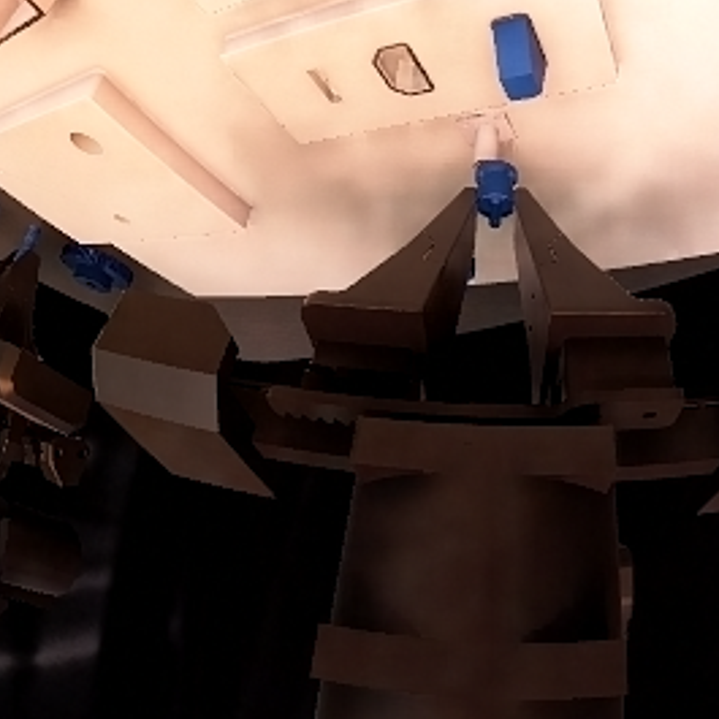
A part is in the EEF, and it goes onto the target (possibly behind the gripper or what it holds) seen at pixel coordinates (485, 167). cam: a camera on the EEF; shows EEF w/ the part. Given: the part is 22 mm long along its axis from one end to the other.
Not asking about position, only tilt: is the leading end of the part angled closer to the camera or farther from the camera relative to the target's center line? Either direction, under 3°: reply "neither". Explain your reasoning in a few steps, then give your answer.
If it were straight, the part would be seen about 57° from end-on
It's seen about 49° from end-on
Its back end leans 57 - 49 = 8° closer to the camera, so its leading end points farther from the camera
Answer: Farther
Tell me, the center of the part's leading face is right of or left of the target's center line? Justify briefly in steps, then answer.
Leading end at (496, 173), target at (485, 167)
Gap along the axis ≈ 2.3 mm
Pushed straight on, it lands at (496, 167)
Its miss has a component of 10.8 px right
Scale that way ≈ 2.93 px/mm
Offset = 10.8 / 2.93 = 3.7 mm
Answer: Right
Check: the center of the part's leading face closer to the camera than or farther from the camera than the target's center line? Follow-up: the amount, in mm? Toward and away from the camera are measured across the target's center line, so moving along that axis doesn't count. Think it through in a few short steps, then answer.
Leading end at (496, 173), target at (485, 167)
Gap along the axis ≈ 2.3 mm
Pushed straight on, it lands at (496, 167)
Its miss has a component of 0.1 px closer to the camera
Scale that way ≈ 1.61 px/mm
Offset = 0.1 / 1.61 = 0.1 mm
Answer: 0.1 mm closer
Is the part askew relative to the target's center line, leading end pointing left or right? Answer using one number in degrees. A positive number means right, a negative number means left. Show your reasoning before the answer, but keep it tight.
Leading end at (496, 173)
20 mm back along its center line: (494, 220)
If it were straight, that would be at (495, 225)
The difference has a component of 0.4 px left
At about 3.14 px/mm, that's 0.4 / 3.14 = 0.1 mm
Its back end leans asin(0.1 / 20) = 0° that way
Answer: 0
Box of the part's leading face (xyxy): [475, 159, 517, 186]
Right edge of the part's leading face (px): (517, 174)
